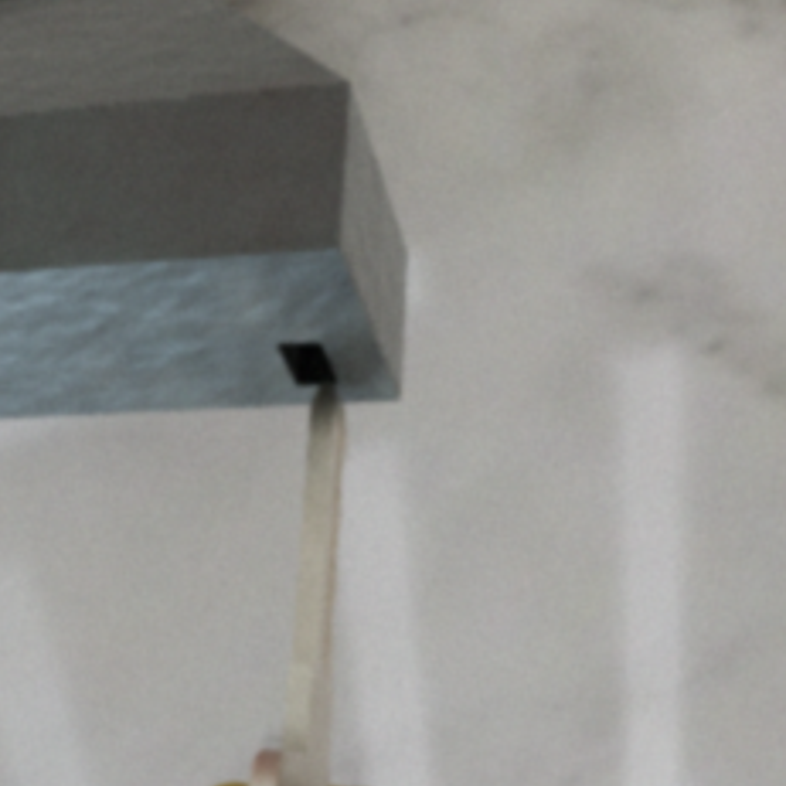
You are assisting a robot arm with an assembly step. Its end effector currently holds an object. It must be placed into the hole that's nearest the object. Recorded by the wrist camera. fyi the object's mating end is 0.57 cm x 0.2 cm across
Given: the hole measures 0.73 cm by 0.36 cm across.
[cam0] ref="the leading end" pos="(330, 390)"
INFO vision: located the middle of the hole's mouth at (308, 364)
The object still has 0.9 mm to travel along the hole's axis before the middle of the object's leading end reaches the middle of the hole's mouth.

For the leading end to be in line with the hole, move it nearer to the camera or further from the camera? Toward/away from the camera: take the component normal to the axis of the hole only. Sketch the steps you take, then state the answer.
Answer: Leading end at (330, 390), hole at (308, 364)
Gap along the axis ≈ 0.9 mm
Pushed straight in, it lands at (331, 380)
Its miss has a component of 14.2 px further from the camera
Scale that way ≈ 5.71 px/mm
Offset = 14.2 / 5.71 = 2.5 mm
=> Nearer

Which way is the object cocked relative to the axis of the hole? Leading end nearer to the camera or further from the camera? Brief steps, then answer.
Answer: Leading end at (330, 390)
30 mm back along its center line: (305, 759)
If it were straight, that would be at (307, 755)
The difference has a component of 5.0 px further from the camera
At about 3.28 px/mm, that's 5.0 / 3.28 = 1.5 mm
Its tail end leans asin(1.5 / 30) = 3° that way, so its leading end points nearer to the camera
=> Nearer
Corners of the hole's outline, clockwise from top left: (275, 344), (320, 341), (339, 384), (296, 386)
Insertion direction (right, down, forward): [0.05, -0.90, 0.42]
